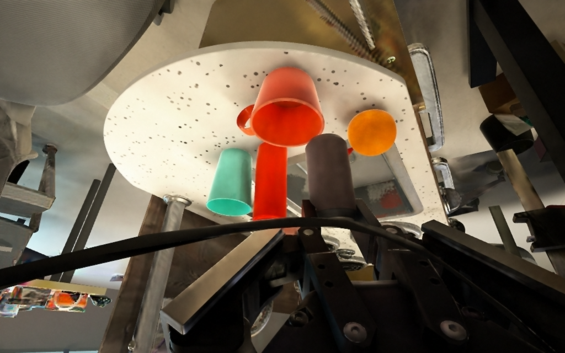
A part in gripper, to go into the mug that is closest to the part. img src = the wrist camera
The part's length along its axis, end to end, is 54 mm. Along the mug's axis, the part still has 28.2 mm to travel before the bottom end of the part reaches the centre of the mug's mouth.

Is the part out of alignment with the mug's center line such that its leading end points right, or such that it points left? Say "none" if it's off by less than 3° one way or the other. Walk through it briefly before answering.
Leading end at (325, 142)
30 mm back along its center line: (330, 184)
If it were straight, that would be at (326, 182)
The difference has a component of 3.6 px right
At about 1.63 px/mm, that's 3.6 / 1.63 = 2.2 mm
Its rear end leans asin(2.2 / 30) = 4° that way, so its leading end points left
Answer: left

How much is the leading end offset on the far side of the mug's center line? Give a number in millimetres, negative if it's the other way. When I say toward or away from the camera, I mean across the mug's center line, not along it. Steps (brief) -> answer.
Leading end at (325, 142), mug at (286, 126)
Gap along the axis ≈ 28.2 mm
Pushed straight in, it lands at (323, 111)
Its miss has a component of 14.3 px closer to the camera
Scale that way ≈ 0.91 px/mm
Offset = 14.3 / 0.91 = 15.7 mm
Answer: -15.7

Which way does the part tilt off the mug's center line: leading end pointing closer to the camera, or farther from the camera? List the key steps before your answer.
Leading end at (325, 142)
30 mm back along its center line: (330, 184)
If it were straight, that would be at (326, 182)
The difference has a component of 2.3 px farther from the camera
At about 0.78 px/mm, that's 2.3 / 0.78 = 2.9 mm
Its rear end leans asin(2.9 / 30) = 6° that way, so its leading end points closer to the camera
Answer: closer
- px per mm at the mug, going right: 1.3
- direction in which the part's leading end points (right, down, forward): [-0.04, -0.91, 0.41]
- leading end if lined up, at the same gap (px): (285, 156)
